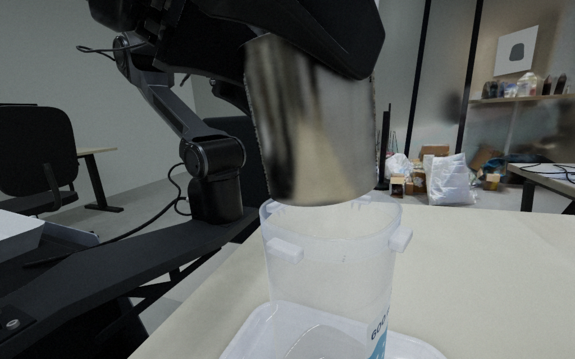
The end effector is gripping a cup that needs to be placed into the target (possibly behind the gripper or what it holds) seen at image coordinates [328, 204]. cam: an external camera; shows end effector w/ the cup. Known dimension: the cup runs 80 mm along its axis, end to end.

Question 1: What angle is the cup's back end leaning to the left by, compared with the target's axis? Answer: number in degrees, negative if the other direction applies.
6
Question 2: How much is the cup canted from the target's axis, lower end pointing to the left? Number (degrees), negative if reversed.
-6
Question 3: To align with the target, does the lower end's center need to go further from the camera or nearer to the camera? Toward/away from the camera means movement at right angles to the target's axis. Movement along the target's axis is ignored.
nearer
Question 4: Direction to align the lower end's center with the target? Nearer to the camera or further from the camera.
nearer
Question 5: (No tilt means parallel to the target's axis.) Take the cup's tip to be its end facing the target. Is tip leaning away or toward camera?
away
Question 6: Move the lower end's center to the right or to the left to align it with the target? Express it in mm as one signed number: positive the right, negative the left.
4.5
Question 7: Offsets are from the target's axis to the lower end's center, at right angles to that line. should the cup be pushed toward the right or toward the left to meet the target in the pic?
toward the right
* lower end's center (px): (320, 180)
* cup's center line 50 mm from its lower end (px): (310, 99)
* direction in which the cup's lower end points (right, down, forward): [0.17, 0.93, 0.34]
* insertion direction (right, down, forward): [0.05, 0.96, 0.27]
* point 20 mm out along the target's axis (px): (327, 171)
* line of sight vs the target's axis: 68 deg
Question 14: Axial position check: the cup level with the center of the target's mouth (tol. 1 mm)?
no
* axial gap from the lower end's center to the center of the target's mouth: 10.9 mm
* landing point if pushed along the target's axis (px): (320, 197)
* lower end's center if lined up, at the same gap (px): (328, 186)
